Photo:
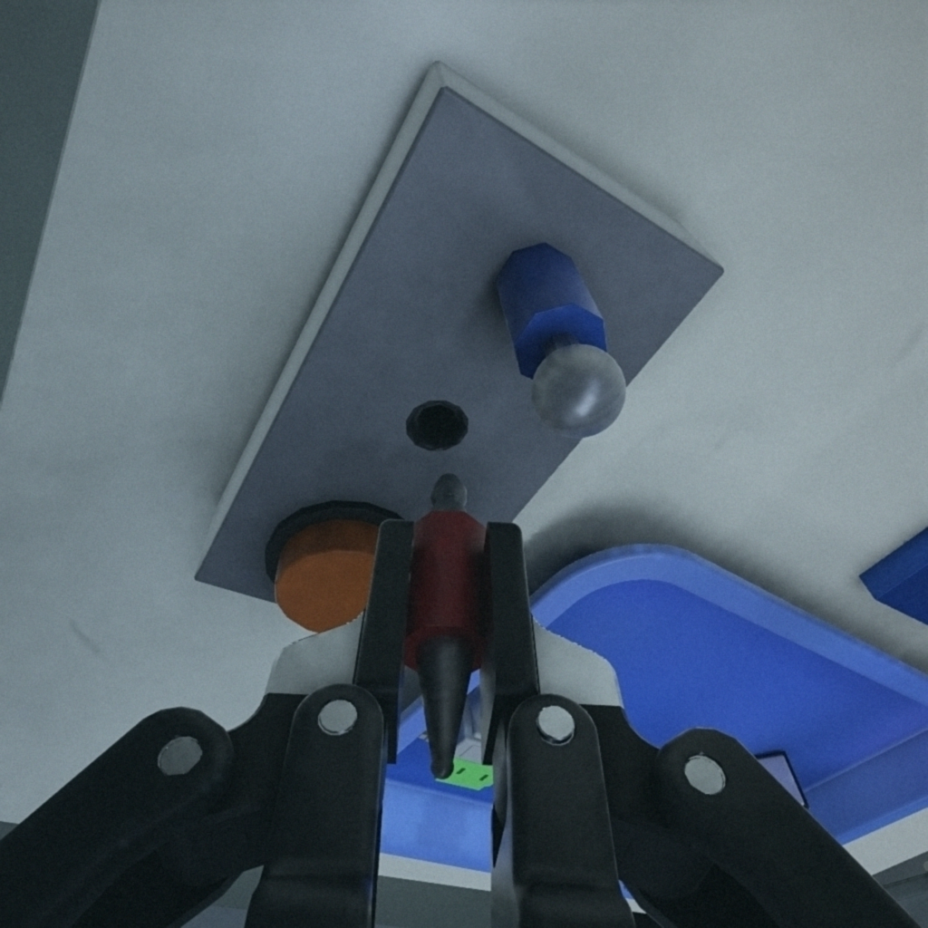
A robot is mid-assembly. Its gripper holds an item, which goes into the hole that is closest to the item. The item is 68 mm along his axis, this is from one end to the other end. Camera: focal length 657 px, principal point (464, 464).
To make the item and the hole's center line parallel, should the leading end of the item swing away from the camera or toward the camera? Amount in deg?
0°
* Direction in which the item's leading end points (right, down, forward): [0.00, -0.64, 0.77]
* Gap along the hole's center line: 0.0149 m
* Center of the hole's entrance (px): (437, 426)
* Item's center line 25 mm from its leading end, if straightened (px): (456, 562)
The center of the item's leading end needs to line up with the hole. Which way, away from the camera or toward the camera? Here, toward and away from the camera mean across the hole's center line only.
Toward
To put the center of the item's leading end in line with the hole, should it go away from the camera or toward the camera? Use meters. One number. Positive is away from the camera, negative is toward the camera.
-0.0048
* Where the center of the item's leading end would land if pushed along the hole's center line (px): (445, 441)
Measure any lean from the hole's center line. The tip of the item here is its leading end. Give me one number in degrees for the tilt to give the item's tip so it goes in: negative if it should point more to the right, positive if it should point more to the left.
+4°
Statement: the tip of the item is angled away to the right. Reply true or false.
true
